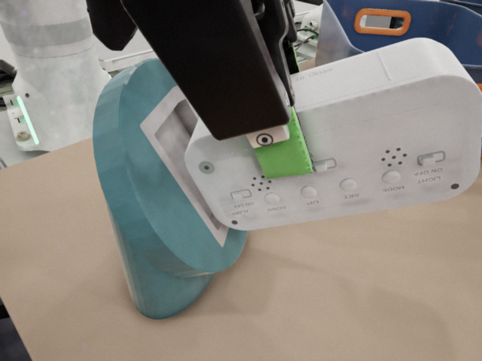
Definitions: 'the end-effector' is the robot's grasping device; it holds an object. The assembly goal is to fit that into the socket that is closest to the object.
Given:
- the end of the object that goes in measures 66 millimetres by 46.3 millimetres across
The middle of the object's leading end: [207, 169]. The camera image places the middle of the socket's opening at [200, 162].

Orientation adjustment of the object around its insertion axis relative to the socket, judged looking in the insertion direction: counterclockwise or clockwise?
clockwise

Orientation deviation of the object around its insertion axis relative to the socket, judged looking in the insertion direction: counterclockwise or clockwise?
counterclockwise

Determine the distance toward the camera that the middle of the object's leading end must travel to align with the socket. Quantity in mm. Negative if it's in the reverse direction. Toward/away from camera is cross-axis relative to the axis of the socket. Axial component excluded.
1.5

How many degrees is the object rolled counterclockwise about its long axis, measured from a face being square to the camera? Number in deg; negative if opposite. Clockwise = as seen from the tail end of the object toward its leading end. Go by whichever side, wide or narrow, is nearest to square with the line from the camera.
34

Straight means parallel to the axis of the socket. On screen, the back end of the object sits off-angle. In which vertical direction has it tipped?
Down

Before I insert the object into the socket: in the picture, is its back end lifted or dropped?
Dropped

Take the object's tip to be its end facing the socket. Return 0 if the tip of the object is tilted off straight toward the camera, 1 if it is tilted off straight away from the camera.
0

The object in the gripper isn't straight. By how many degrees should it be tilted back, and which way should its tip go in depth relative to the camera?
3°, tip away from the camera
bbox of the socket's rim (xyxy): [152, 96, 234, 232]
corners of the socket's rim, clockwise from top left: [183, 96], [234, 183], [218, 232], [152, 133]
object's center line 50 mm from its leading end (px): [288, 151]
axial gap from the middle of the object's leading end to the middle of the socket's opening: 2.1 mm
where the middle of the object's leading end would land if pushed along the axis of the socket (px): [204, 170]
